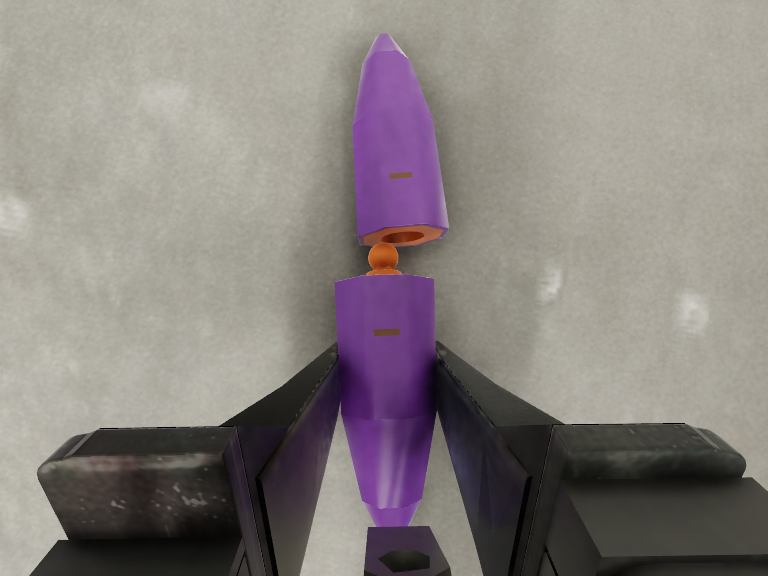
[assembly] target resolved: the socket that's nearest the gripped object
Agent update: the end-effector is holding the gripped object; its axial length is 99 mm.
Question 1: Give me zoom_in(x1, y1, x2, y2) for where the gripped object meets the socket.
zoom_in(310, 170, 480, 340)
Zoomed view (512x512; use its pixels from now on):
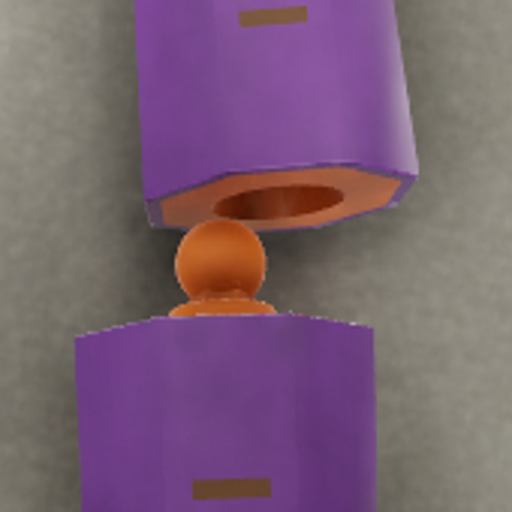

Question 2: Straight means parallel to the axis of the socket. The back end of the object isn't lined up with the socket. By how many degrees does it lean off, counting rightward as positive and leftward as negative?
-3°

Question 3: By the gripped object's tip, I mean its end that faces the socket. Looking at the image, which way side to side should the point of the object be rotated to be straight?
Left

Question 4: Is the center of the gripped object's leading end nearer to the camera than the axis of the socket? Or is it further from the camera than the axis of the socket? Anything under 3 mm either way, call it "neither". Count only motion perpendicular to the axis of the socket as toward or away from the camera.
Nearer

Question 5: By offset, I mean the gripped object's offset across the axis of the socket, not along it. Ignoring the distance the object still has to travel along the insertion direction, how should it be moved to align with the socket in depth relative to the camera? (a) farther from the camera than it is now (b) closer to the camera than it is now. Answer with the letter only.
a

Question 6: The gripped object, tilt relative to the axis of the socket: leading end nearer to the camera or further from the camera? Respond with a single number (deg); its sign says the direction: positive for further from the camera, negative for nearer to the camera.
4

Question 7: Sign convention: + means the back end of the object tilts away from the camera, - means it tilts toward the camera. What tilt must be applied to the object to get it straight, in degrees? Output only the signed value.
+4

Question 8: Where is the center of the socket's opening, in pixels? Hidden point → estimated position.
(278, 202)

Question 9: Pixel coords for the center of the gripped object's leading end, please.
(219, 220)

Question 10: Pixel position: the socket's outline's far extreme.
(278, 216)

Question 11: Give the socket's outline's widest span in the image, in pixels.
128

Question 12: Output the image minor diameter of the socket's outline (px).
29

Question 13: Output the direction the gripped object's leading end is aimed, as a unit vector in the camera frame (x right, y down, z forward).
[-0.03, -0.99, 0.15]

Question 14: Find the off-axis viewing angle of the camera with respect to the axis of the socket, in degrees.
77

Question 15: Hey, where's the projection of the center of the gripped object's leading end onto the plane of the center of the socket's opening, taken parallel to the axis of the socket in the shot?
(216, 194)
